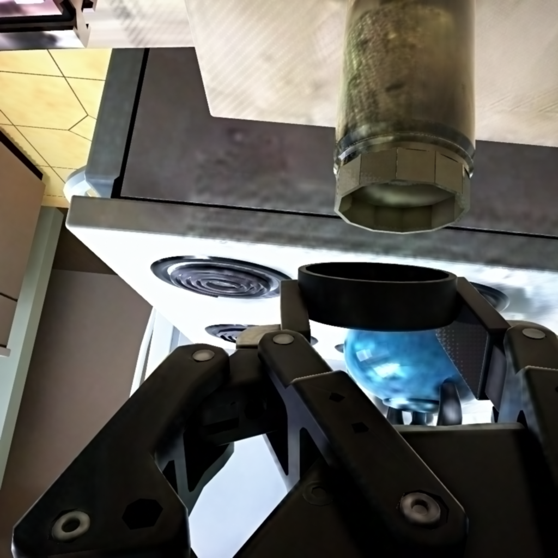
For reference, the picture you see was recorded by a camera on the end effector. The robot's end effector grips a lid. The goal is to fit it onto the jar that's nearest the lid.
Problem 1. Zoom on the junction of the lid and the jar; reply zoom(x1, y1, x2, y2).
zoom(228, 90, 558, 420)
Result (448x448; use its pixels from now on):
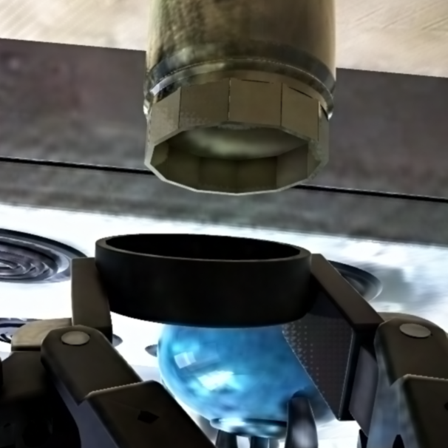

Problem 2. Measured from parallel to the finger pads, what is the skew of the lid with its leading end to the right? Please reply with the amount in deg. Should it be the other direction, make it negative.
2

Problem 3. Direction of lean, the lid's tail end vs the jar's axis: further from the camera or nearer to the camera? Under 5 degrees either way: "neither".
Further

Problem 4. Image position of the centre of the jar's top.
(232, 162)

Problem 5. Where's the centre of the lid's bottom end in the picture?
(200, 245)

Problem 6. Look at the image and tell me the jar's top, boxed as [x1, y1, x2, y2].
[143, 121, 325, 194]

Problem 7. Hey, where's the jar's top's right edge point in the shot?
(326, 164)

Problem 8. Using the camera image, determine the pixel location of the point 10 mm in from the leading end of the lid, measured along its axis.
(198, 288)

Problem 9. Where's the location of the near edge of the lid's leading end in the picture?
(196, 260)

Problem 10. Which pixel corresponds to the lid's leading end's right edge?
(311, 251)

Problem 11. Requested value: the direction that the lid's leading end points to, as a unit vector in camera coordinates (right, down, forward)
[0.03, -0.99, -0.15]

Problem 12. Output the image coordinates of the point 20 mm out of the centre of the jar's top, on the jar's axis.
(229, 244)

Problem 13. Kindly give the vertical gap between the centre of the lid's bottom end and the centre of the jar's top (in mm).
20.7 mm
